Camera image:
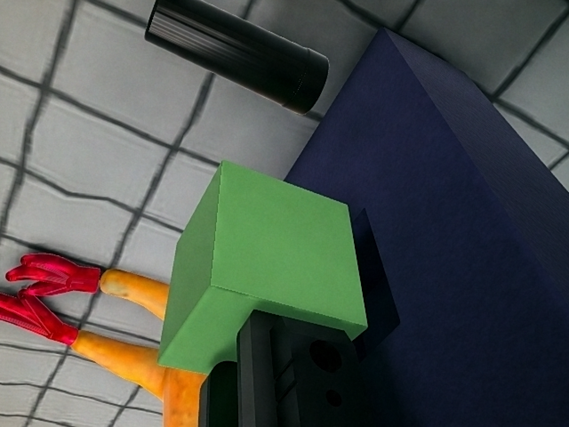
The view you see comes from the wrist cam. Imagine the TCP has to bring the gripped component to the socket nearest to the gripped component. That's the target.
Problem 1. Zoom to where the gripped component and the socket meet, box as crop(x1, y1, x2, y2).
crop(150, 107, 470, 427)
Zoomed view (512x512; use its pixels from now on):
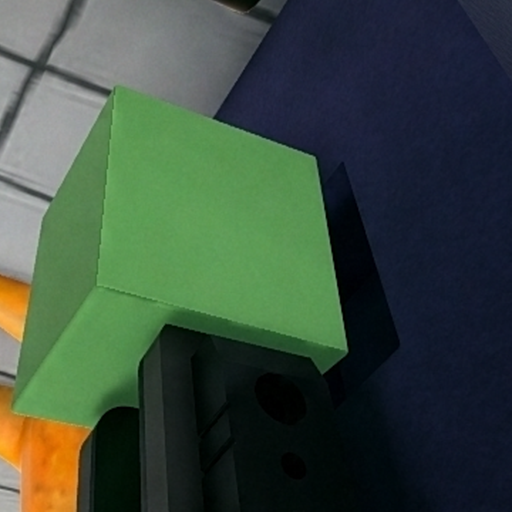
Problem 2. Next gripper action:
Turn the gripped component 7 degrees anticlockwise, as seen from its rear end. Then guide it straight in.
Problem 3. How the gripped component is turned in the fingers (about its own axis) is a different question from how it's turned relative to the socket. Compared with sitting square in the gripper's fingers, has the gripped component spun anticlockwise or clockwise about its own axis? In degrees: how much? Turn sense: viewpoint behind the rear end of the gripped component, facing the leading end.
Clockwise, 6 degrees
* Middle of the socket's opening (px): x=303, y=314
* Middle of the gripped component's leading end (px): x=272, y=303
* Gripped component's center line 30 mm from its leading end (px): x=98, y=255
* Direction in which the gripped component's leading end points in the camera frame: [0.89, 0.30, 0.35]
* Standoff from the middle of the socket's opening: 0.006 m
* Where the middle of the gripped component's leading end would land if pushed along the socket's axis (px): x=301, y=312
